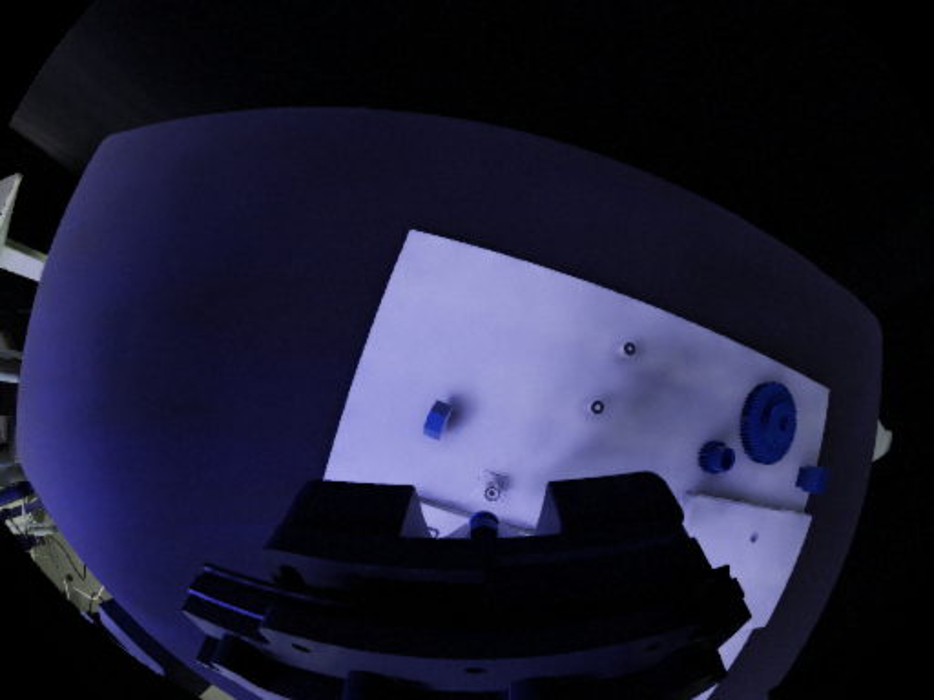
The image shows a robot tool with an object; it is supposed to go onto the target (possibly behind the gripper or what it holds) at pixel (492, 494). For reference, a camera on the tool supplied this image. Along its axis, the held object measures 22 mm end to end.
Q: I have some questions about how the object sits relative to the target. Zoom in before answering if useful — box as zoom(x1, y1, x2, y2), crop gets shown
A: zoom(370, 420, 560, 610)
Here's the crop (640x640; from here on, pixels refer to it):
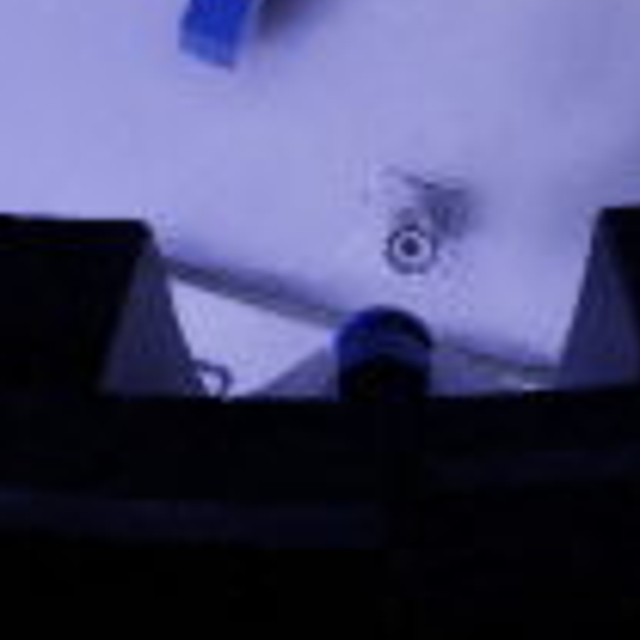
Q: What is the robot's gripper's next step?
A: Swing the object's rear end 10 deg closer to the camera, pivoting on its leading end. Shift the object 5 mm right and 7 mm closer to the camera. Then push it straight on.
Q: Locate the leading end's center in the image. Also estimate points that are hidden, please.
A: [383, 347]
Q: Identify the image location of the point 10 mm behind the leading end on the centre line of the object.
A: [385, 382]
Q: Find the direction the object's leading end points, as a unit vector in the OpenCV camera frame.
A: [0.03, -0.02, 1.00]
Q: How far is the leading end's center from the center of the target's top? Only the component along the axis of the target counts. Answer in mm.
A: Hard to tell from this far: roughly 23 to 44 mm. A closer look would help.
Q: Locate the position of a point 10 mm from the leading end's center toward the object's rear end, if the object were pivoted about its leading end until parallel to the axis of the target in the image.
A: [384, 371]
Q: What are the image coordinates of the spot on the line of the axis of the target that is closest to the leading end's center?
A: [417, 298]
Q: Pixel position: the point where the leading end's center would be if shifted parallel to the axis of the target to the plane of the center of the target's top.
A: [382, 295]
